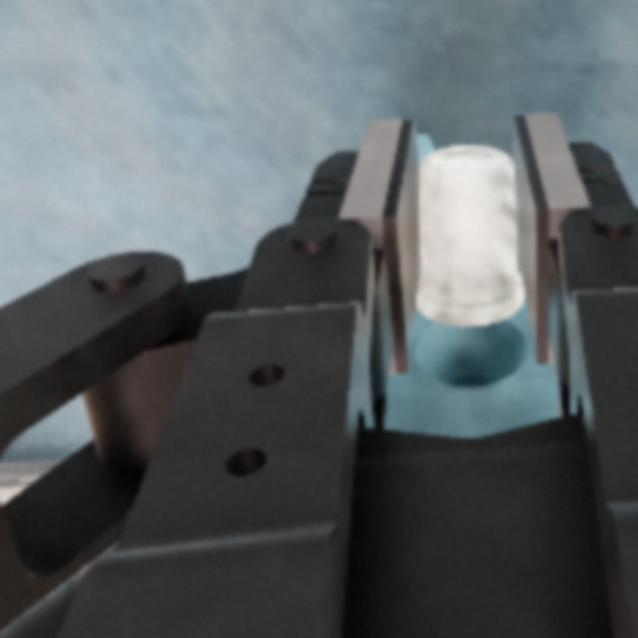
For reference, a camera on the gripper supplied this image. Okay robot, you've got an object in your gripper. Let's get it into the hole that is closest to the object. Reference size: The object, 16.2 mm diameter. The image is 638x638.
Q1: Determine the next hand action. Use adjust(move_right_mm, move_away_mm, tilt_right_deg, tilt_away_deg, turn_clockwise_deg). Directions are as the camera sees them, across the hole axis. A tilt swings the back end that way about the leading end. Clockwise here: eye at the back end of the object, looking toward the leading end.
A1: adjust(-0.1, -0.2, 0, -10, 0)
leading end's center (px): (470, 301)
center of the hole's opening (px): (471, 348)
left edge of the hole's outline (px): (414, 350)
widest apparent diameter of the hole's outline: 113 px
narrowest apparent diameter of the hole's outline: 74 px
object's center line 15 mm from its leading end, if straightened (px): (468, 217)
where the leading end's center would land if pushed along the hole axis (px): (471, 347)
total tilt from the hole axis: 10 degrees
